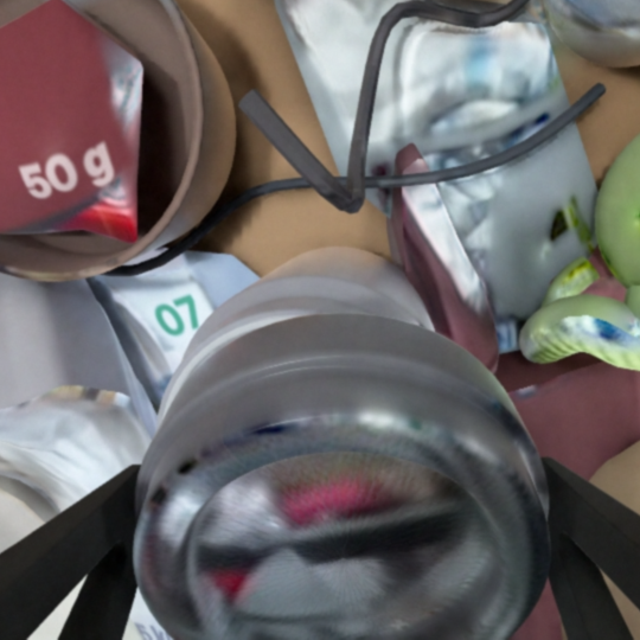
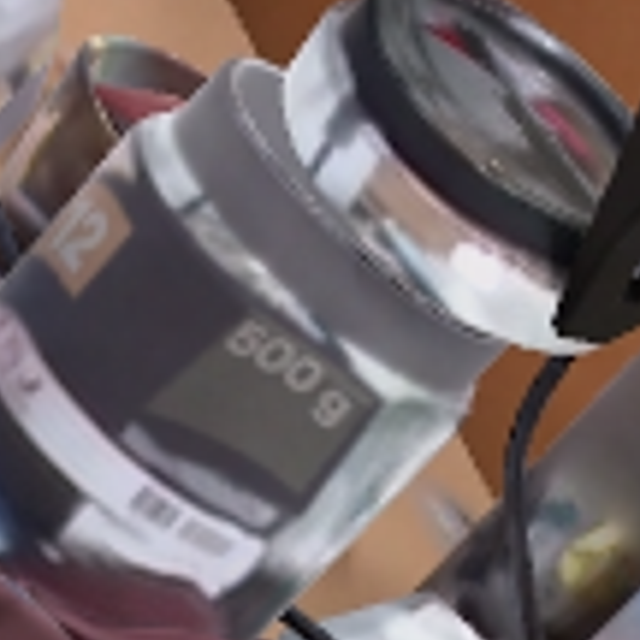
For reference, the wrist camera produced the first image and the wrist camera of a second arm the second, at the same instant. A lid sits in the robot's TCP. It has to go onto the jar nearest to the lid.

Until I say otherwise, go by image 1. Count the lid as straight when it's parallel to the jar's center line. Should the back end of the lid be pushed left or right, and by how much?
Left, 8°
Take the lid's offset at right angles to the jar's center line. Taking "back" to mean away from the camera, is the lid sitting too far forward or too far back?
too far forward
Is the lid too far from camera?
No
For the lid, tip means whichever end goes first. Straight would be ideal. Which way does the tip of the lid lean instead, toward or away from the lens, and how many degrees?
Toward the lens, 11°
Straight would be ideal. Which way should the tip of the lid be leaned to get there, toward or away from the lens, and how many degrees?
Away from the lens, 11°
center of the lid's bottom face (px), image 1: (342,470)
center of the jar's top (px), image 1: (299,455)
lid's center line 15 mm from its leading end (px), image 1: (342,523)
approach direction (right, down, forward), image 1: [0.08, -0.20, 0.98]
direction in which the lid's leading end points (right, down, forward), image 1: [-0.01, -0.41, 0.91]
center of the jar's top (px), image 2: (378,199)
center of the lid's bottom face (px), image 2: (459,202)
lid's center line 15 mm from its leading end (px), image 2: (497,152)
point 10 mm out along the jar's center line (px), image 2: (408,166)
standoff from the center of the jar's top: 13.4 mm
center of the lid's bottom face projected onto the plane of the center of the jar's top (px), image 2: (418,246)
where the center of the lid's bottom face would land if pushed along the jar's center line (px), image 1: (346,442)
